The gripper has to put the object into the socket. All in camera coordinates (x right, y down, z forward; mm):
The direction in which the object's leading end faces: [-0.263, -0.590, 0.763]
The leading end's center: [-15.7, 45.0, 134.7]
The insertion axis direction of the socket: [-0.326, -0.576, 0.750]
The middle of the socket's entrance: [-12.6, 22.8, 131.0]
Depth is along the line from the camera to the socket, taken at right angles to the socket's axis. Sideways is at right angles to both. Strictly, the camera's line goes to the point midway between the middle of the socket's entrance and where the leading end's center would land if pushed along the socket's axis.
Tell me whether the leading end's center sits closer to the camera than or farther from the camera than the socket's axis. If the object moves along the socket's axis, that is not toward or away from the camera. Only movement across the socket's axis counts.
Farther

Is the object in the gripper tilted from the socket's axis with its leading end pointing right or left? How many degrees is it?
4° right

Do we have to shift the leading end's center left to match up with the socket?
No
